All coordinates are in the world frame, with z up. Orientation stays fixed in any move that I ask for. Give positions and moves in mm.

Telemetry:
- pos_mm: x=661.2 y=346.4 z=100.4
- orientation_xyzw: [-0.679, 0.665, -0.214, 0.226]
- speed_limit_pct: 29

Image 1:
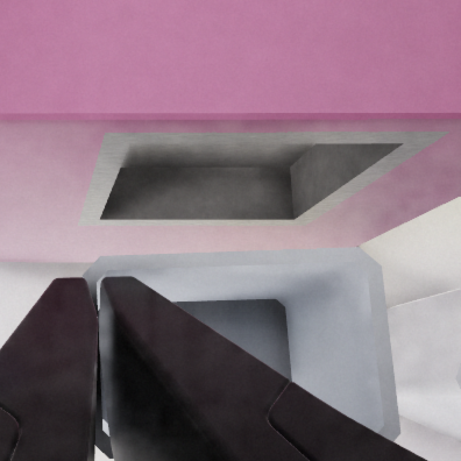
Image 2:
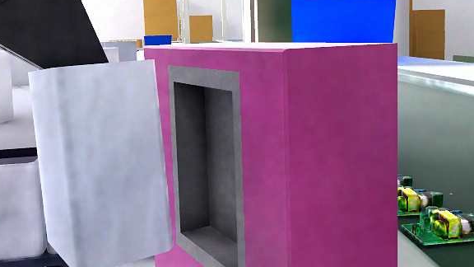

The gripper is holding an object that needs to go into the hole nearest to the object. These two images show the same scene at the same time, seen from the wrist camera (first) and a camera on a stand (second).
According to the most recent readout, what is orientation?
[-0.679, 0.665, -0.214, 0.226]
